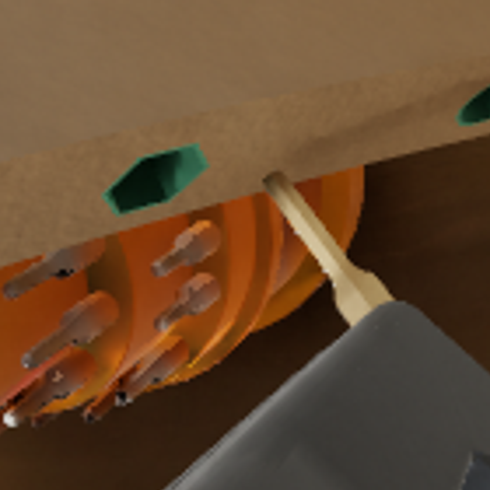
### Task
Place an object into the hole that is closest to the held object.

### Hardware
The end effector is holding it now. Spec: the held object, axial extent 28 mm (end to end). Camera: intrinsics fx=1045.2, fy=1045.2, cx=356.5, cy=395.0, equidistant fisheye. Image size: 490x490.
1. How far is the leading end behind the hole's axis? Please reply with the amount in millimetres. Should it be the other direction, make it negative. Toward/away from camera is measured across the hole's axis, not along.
+6.7

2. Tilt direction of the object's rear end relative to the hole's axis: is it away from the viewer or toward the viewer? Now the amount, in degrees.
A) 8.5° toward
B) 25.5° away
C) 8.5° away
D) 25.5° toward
C

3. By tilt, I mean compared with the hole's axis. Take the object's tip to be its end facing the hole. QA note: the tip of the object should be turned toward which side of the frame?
Right
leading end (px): (268, 172)
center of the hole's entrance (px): (155, 180)
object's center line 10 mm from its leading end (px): (347, 280)
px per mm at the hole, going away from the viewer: 6.0
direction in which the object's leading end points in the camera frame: [-0.59, -0.81, 0.00]
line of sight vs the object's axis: 77.1°
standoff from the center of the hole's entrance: 0.5 mm
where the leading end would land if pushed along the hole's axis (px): (265, 167)
